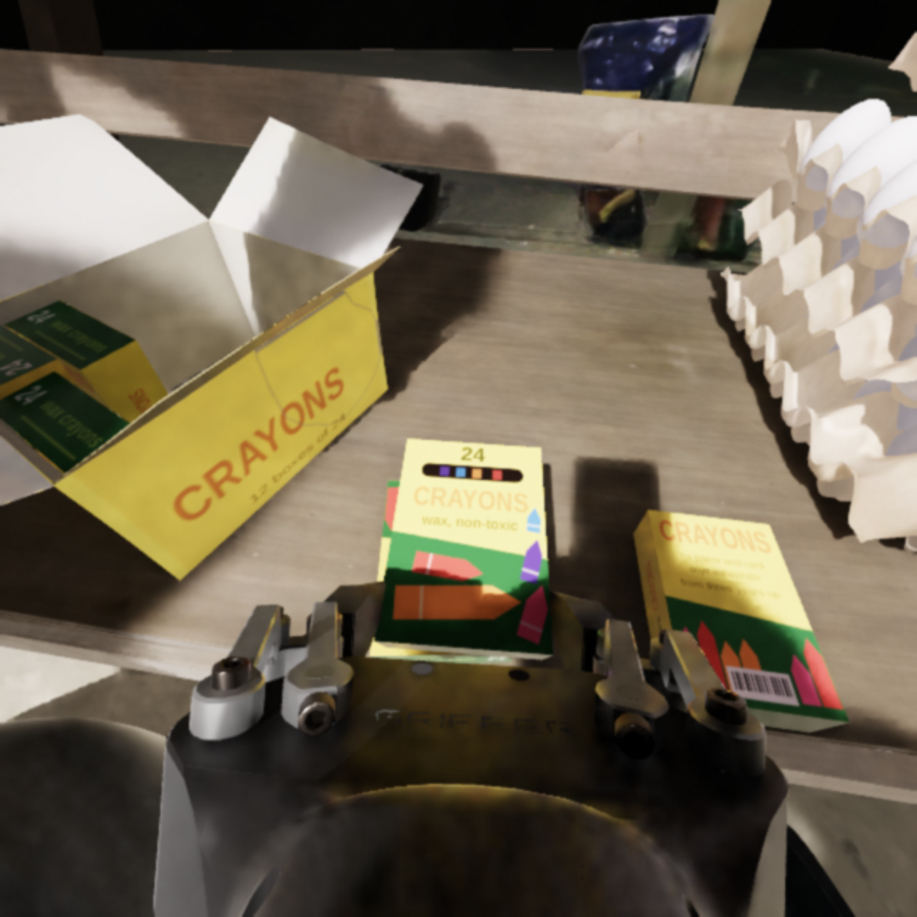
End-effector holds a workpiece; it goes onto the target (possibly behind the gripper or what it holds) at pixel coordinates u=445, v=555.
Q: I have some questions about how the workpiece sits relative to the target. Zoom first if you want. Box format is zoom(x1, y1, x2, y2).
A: zoom(260, 410, 650, 800)
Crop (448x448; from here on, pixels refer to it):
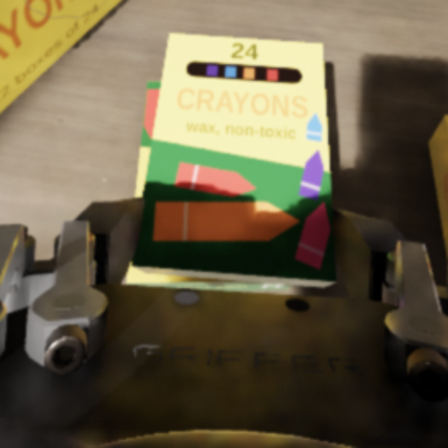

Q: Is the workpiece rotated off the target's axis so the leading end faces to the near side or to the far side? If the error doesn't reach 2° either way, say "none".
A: Far side

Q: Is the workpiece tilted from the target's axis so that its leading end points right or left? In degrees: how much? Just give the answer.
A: 0°

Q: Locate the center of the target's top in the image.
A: (213, 167)

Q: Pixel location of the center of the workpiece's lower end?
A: (240, 160)

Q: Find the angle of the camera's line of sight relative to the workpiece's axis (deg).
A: 21°

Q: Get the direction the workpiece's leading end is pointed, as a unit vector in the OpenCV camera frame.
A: [-0.02, 0.55, 0.84]

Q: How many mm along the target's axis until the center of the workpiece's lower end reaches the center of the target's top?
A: 10.1 mm

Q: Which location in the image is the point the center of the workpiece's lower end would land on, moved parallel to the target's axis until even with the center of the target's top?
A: (239, 169)

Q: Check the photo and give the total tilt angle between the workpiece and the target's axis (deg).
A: 5°
